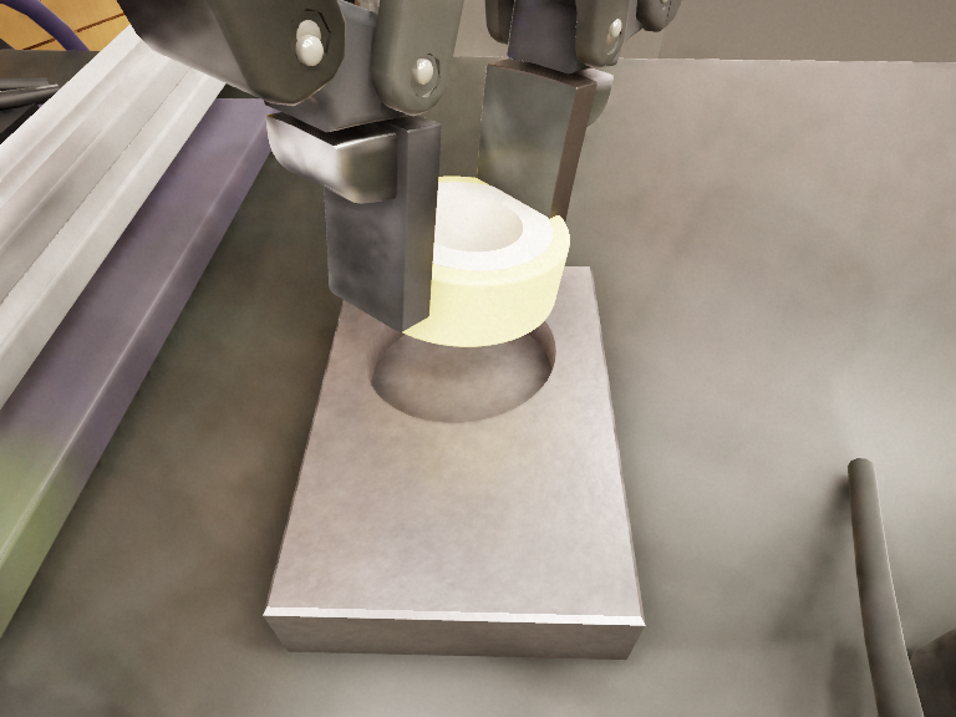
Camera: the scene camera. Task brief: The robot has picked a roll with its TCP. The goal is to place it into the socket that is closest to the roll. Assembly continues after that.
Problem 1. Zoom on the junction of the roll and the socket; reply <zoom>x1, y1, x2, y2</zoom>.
<zoom>260, 110, 620, 470</zoom>
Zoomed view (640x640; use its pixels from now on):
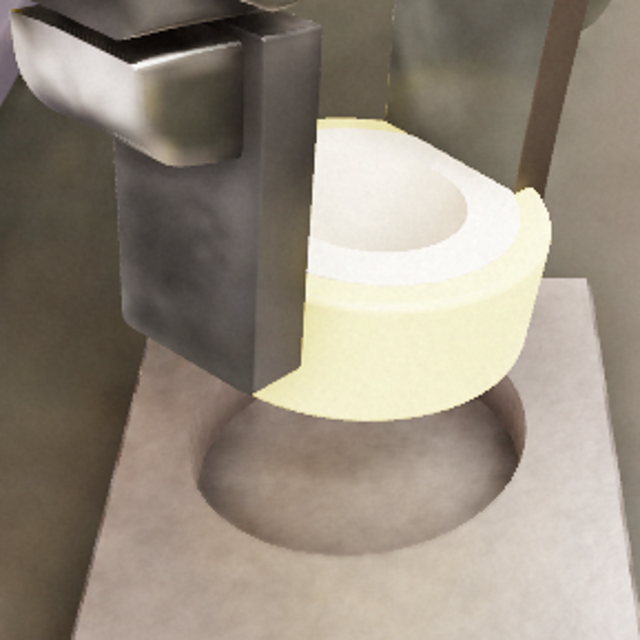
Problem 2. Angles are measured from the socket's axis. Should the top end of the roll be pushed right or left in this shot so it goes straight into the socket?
Left.
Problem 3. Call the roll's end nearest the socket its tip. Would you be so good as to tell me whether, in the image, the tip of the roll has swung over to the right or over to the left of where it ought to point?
It has swung 8° over to the left.
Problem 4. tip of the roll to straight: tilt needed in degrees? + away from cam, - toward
+3°
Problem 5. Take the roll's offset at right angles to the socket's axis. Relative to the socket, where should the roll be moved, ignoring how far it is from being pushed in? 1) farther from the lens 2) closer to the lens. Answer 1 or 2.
2
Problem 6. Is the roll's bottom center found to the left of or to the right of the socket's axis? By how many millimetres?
right, 0.2 mm
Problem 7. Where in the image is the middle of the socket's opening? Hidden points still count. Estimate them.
[358, 426]
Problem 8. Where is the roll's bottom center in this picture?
[355, 314]
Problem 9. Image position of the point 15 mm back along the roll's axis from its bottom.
[370, 211]
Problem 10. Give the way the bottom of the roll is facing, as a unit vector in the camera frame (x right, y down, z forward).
[-0.13, 0.71, 0.69]
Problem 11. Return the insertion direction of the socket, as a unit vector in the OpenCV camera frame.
[0.00, 0.68, 0.74]
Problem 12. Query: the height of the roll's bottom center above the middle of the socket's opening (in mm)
16.0 mm
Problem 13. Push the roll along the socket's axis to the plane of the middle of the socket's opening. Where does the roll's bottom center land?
[358, 404]
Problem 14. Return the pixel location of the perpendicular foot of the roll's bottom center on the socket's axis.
[355, 337]
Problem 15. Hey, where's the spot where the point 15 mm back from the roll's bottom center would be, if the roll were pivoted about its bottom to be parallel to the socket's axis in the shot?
[352, 214]
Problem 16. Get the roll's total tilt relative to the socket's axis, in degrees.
9 deg
